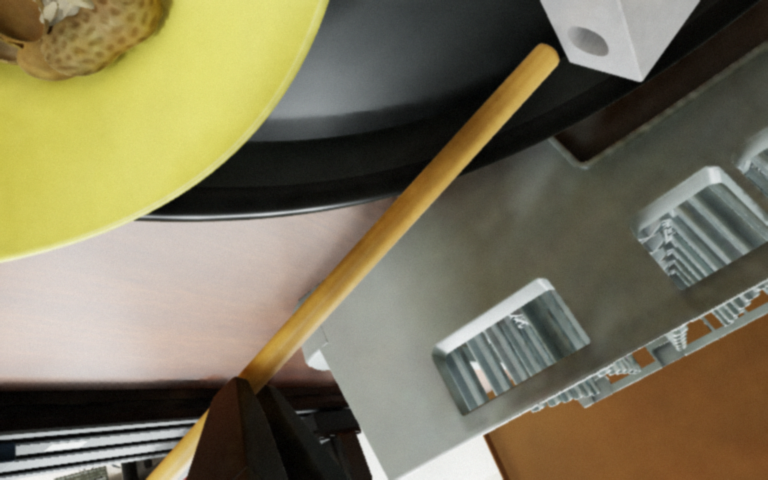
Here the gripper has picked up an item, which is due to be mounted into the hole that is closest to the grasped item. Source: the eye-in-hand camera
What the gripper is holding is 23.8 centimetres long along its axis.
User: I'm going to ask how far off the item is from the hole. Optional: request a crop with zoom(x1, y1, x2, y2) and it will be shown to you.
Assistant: zoom(490, 0, 660, 170)
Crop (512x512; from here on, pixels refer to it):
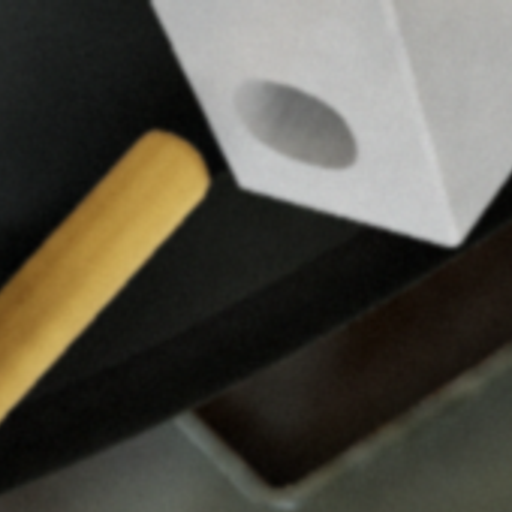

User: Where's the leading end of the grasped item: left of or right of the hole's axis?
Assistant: Left

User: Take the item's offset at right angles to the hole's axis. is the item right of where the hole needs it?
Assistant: no

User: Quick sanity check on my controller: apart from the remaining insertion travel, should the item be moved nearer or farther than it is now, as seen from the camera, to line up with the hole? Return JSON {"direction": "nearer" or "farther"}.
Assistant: {"direction": "nearer"}

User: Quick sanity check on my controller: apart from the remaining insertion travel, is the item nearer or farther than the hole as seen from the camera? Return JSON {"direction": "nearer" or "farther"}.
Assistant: {"direction": "farther"}
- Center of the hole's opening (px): [293, 125]
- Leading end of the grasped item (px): [183, 155]
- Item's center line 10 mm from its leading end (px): [99, 247]
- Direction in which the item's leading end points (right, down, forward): [0.67, -0.73, -0.12]
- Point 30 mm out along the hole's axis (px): [70, 450]
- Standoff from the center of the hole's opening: 0.35 cm
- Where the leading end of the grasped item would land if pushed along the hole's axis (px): [207, 119]
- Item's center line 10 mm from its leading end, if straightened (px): [113, 258]
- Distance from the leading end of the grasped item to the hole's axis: 0.91 cm
